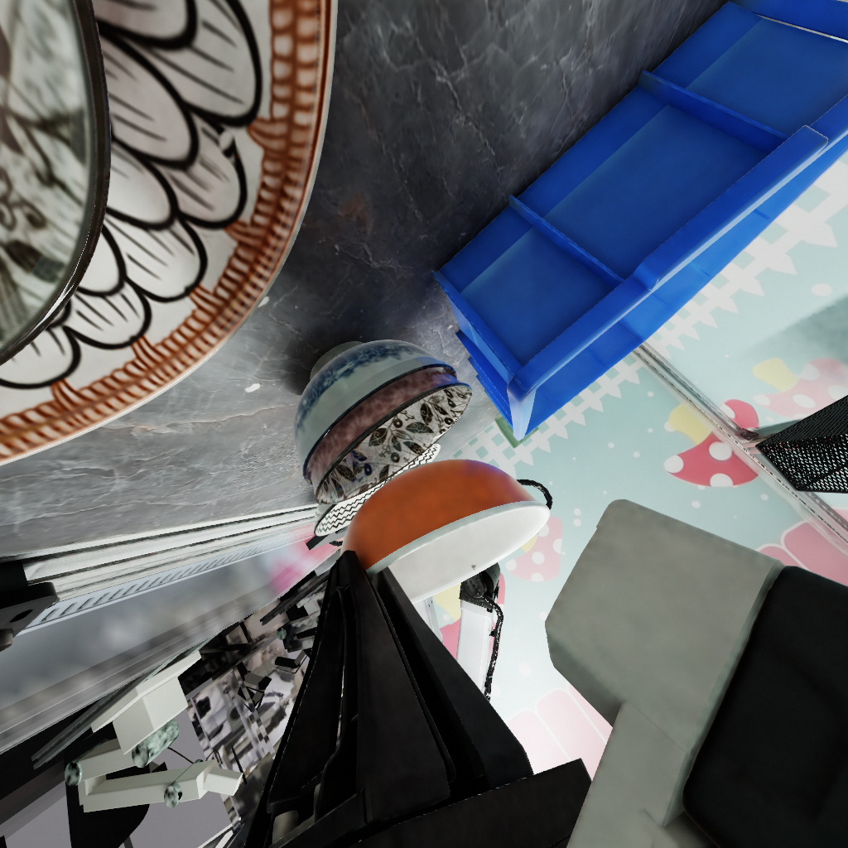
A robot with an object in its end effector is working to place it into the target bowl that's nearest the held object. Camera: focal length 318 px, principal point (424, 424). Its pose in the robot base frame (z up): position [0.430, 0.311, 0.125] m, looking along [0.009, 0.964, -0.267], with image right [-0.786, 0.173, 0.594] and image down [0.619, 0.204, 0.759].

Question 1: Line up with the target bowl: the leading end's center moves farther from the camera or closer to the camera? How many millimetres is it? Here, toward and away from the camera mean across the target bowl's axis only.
Can't tell exactly from this view: probably between 6.0 mm closer and 5.0 mm farther. I'd look again from closer, or from another side.

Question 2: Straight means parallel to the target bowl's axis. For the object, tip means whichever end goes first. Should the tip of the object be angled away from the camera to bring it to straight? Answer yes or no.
no

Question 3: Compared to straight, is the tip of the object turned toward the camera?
No

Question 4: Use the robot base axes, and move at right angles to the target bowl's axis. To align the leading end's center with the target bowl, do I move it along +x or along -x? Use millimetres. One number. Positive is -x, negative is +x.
5.8

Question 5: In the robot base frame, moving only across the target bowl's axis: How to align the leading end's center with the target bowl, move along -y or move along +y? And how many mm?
Hard to tell from this view: probably between 2.0 mm -y and 8.0 mm +y. A closer look or another angle would help.
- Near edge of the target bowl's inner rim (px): (384, 422)

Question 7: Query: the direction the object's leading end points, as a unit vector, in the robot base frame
[-0.15, 0.33, -0.93]
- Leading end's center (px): (416, 486)
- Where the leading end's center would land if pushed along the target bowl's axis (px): (392, 453)
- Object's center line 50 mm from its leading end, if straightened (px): (468, 557)
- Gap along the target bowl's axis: 26.0 mm
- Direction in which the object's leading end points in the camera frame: [-0.38, -0.73, 0.57]

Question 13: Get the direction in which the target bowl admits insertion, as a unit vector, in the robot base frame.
[0.00, 0.00, -1.00]
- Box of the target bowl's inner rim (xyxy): [320, 387, 469, 502]
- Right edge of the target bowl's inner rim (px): (469, 397)

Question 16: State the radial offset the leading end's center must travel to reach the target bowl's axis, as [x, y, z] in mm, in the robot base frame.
[-5.8, 2.5, 0.0]
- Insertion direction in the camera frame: [-0.59, -0.76, 0.27]
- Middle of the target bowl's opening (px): (400, 448)

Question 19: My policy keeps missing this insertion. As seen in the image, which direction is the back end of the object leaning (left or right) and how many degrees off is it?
Left, 11 degrees

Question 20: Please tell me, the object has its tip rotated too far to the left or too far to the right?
Too far to the right.
